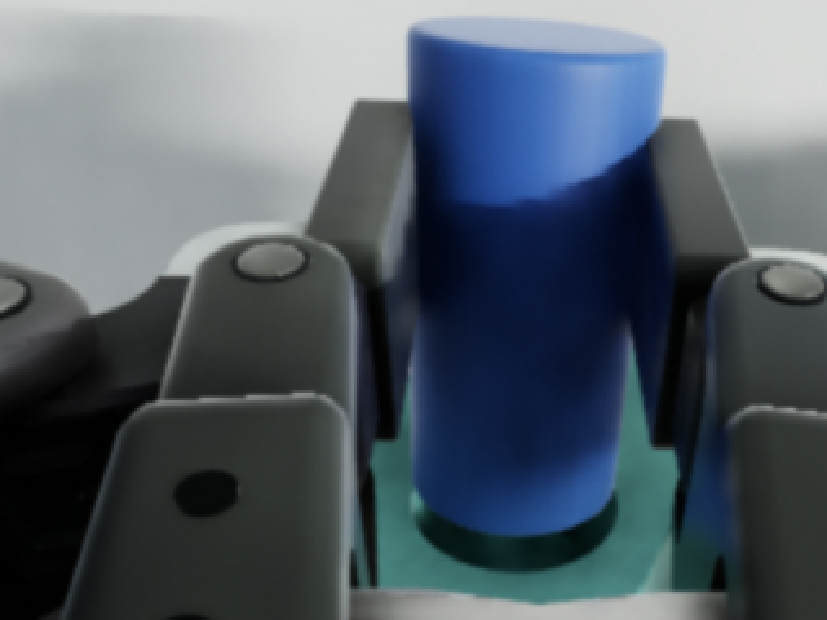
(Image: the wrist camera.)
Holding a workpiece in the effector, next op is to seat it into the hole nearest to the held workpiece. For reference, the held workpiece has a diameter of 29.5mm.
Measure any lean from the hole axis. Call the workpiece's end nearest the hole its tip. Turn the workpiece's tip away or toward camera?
away
